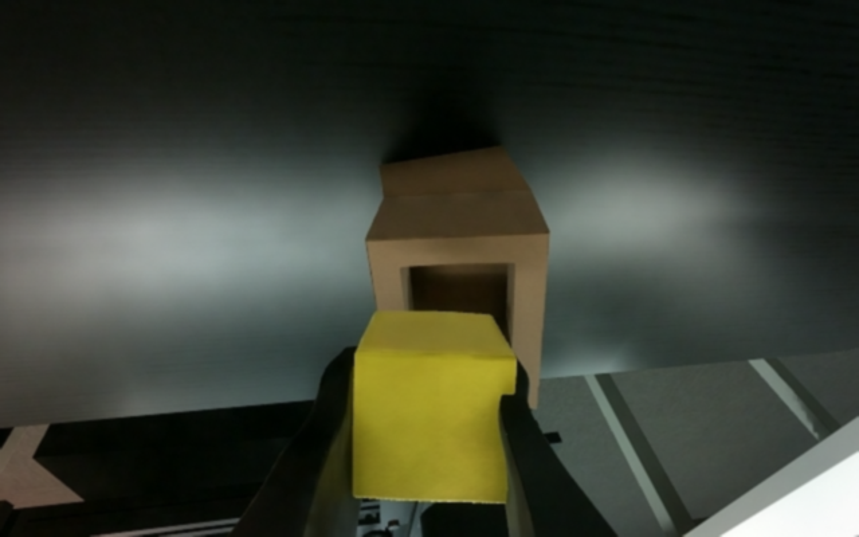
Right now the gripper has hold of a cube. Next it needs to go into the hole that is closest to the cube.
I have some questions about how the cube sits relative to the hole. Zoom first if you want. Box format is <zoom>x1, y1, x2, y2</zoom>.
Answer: <zoom>230, 197, 570, 537</zoom>
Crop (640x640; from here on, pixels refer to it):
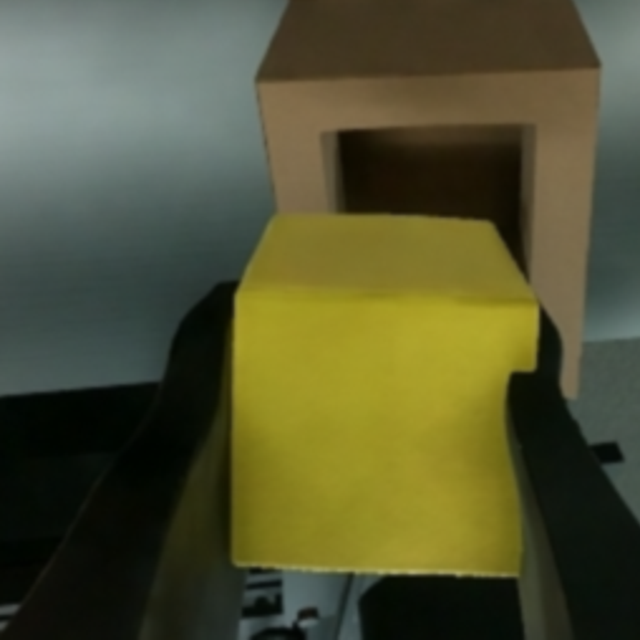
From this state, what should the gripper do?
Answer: Tilt the cube's back end 21° away from the viewer, pivoting on its leading end. Roll it 5° anticlockwise, as seen from its back end. Move the cube 8 mm to the right. Then push it straight in.
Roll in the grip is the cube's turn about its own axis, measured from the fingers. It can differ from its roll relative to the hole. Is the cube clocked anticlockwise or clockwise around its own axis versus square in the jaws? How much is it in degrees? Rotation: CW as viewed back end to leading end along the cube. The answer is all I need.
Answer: Clockwise, 5°
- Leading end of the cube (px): (379, 319)
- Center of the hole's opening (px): (430, 214)
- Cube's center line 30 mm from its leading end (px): (375, 417)
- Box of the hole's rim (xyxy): [317, 121, 536, 294]
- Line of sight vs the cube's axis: 22°
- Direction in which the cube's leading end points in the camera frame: [0.02, -0.16, 0.99]
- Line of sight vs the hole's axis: 35°
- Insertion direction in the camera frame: [0.06, -0.49, 0.87]
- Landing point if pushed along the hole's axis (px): (388, 216)
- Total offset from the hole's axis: 8 mm
